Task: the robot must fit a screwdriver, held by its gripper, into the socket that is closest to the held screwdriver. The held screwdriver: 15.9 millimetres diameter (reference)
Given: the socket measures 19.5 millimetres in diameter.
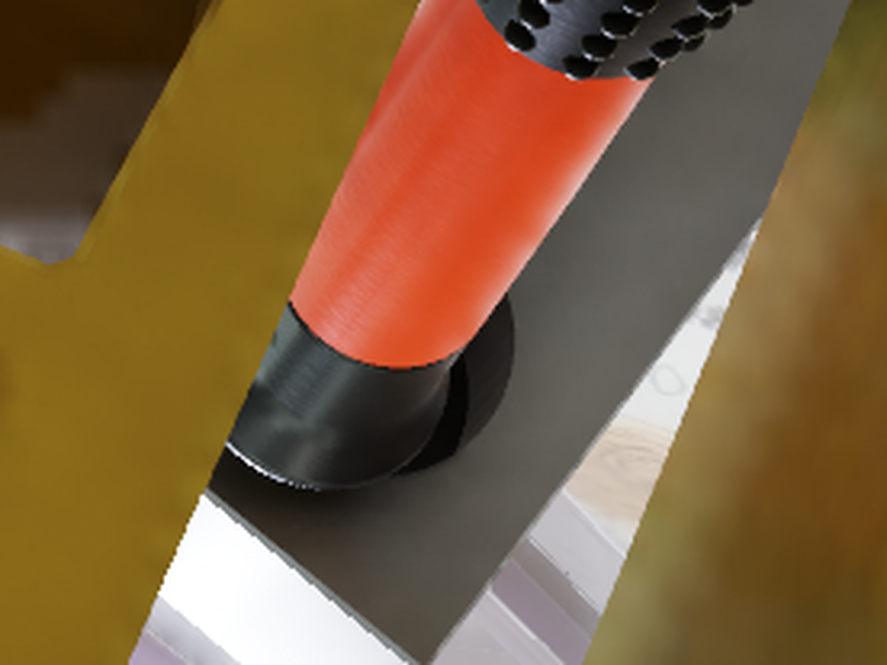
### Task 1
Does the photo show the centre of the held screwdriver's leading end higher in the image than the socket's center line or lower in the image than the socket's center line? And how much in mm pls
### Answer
3.6 mm lower
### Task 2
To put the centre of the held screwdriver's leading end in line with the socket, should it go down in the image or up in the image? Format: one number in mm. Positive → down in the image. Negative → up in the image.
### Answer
-3.6
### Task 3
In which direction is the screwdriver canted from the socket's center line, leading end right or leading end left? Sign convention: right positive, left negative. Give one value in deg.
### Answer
-2
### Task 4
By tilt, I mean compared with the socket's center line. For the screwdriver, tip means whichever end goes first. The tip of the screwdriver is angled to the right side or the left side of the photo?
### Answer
It is angled to the left side.
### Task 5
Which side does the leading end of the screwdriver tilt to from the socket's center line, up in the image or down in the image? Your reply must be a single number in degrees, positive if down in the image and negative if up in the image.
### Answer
2
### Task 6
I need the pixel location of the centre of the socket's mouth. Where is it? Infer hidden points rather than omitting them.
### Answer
[362, 324]
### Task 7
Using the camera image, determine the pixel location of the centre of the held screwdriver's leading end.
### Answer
[314, 370]
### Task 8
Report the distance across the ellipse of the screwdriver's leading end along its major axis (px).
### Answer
261
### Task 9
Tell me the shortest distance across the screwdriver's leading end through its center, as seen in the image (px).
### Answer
235
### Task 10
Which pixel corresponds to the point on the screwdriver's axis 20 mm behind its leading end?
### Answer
[400, 241]
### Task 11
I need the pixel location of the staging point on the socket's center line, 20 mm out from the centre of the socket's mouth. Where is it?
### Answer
[439, 204]
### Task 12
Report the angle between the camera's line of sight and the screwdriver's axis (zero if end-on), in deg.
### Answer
24
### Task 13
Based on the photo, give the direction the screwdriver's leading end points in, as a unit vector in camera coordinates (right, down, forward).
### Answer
[-0.18, 0.44, 0.88]
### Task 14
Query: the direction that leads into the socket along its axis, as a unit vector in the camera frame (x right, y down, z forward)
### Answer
[-0.14, 0.41, 0.90]
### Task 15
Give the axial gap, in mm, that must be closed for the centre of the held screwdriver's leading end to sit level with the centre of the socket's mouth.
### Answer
1.4 mm
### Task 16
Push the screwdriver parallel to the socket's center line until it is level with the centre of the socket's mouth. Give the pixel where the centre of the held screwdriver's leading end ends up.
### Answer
[310, 377]
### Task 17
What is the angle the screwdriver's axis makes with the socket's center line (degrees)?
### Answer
3
